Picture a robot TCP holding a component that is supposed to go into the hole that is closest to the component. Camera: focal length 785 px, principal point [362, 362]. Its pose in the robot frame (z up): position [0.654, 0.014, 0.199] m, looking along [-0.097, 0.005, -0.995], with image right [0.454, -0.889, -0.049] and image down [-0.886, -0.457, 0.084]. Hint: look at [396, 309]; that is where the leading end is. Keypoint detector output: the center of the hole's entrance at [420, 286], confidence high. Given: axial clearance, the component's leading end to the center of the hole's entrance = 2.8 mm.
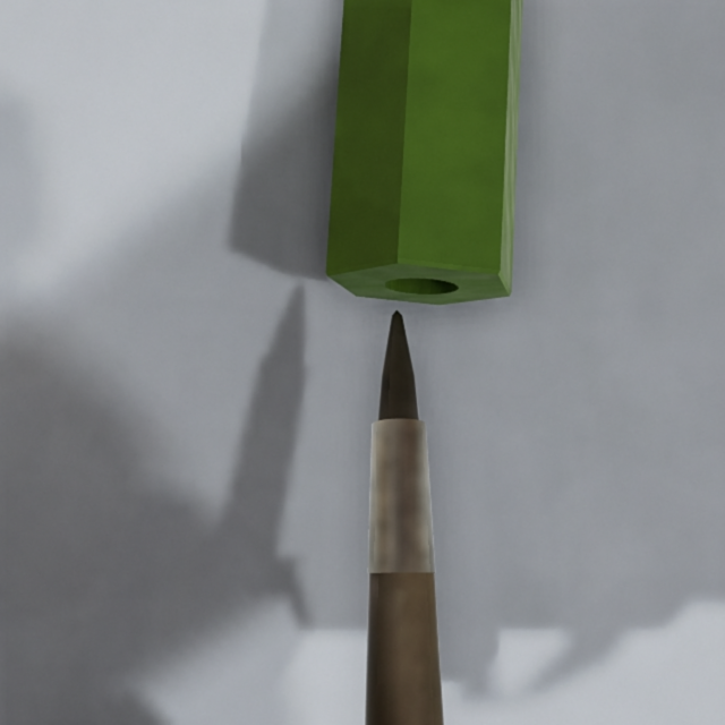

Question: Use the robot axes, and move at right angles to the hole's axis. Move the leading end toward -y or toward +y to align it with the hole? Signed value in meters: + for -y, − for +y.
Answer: 0.0027
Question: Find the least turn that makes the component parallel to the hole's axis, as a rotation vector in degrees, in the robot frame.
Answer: [3, -9, -4]
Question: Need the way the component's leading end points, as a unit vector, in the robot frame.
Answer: [0.82, 0.45, -0.35]
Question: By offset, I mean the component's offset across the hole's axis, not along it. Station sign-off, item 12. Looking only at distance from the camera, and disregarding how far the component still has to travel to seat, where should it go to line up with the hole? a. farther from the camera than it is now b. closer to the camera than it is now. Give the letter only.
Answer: b
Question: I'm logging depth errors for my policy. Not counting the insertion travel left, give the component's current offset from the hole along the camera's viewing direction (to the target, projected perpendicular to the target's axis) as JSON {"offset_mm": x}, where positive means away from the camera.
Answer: {"offset_mm": 3.5}
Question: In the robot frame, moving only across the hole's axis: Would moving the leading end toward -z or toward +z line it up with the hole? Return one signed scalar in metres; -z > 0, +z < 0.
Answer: -0.0035
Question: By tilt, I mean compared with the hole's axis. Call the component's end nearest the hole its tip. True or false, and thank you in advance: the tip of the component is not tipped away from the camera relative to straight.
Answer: False
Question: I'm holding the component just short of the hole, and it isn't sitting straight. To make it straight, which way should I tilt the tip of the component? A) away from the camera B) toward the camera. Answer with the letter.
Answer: B
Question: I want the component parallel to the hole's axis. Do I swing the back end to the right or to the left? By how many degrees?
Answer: 4° left
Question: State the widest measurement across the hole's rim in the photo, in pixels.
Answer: 75
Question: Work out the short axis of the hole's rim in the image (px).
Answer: 16
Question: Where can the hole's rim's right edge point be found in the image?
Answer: [458, 288]
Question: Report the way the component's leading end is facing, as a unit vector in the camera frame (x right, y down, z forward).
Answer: [-0.01, -0.96, 0.27]
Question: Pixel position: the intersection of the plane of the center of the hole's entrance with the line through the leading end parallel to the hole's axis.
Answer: [397, 290]
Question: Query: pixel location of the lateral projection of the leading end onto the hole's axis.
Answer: [419, 306]
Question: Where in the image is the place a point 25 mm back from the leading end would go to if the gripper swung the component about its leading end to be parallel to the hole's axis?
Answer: [387, 484]
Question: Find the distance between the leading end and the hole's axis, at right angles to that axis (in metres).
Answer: 0.0048
